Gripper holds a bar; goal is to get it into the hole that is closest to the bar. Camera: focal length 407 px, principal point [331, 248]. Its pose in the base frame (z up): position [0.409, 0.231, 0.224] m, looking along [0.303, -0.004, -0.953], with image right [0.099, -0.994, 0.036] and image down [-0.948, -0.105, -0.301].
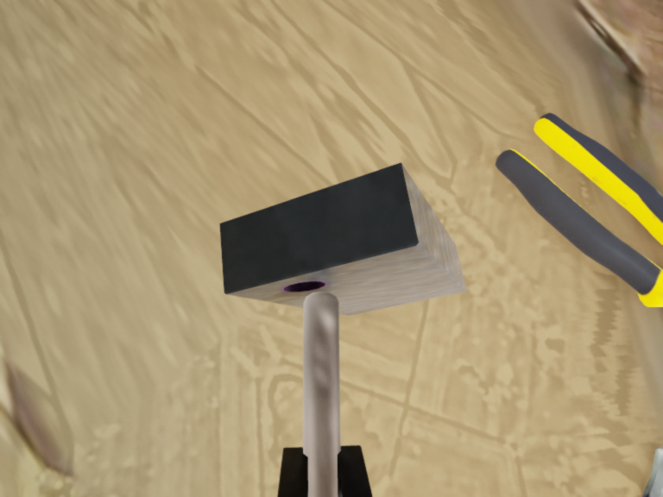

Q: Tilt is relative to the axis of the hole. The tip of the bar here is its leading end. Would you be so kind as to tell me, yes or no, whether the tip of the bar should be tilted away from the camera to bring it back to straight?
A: Yes
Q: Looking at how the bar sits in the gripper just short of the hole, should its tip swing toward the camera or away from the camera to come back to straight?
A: Its tip should swing 7° away from the camera.
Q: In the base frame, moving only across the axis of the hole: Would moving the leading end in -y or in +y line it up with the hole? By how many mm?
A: +y, 5.1 mm
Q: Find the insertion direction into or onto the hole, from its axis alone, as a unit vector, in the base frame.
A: [0.97, 0.24, 0.00]
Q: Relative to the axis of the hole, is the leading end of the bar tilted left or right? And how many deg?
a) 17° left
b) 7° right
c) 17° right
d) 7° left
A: b
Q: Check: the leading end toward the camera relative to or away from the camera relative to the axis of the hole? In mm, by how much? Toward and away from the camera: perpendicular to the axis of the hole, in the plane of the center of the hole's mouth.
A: Away, 2.1 mm
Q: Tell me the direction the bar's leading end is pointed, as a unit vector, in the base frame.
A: [0.99, 0.12, 0.12]
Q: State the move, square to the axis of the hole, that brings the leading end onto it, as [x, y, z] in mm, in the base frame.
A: [-1.2, 5.1, 2.0]
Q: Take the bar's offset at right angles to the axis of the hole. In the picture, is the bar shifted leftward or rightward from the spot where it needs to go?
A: It's shifted rightward.
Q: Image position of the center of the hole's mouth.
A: [304, 286]
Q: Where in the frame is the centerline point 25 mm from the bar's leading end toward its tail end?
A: [321, 367]
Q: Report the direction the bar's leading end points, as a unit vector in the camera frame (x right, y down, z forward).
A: [-0.02, -0.98, 0.19]
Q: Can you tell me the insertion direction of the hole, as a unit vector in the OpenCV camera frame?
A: [-0.14, -0.95, 0.29]
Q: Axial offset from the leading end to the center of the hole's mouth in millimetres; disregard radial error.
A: 1.9 mm
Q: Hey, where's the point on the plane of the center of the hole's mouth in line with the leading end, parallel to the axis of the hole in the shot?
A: [319, 286]
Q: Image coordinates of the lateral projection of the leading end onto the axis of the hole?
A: [305, 292]
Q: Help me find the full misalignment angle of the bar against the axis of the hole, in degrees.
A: 10°
